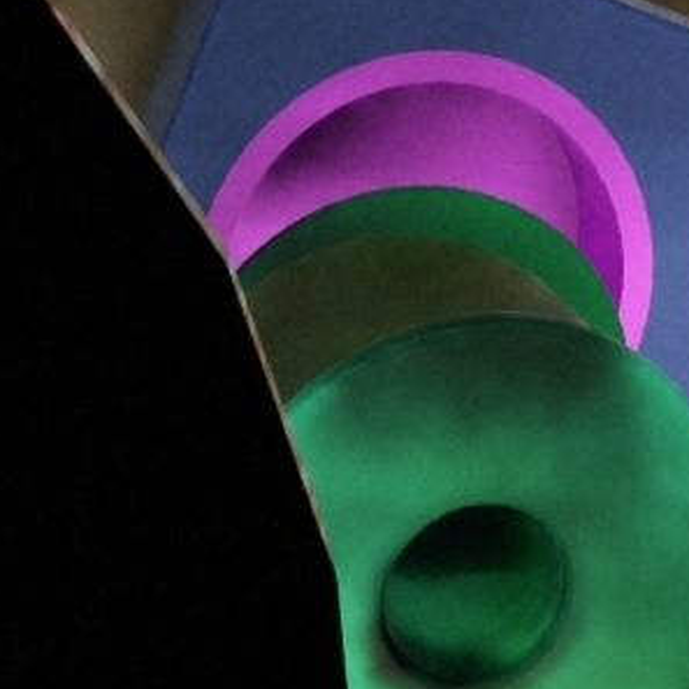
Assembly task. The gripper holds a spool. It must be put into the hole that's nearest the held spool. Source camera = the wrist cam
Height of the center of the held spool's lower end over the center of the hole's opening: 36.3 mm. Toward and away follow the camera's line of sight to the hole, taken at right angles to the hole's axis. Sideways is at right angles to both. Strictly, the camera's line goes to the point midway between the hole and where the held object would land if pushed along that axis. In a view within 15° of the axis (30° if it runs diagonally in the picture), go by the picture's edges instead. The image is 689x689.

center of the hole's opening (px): (424, 289)
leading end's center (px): (403, 414)
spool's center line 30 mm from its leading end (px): (467, 556)
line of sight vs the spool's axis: 27 degrees
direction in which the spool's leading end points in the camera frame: [-0.16, -0.27, 0.95]
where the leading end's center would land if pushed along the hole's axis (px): (353, 307)
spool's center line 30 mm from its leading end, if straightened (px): (459, 535)
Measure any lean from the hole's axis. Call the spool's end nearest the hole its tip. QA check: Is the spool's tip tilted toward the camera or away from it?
The tip is tilted 4° toward the camera.
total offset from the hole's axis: 9 mm
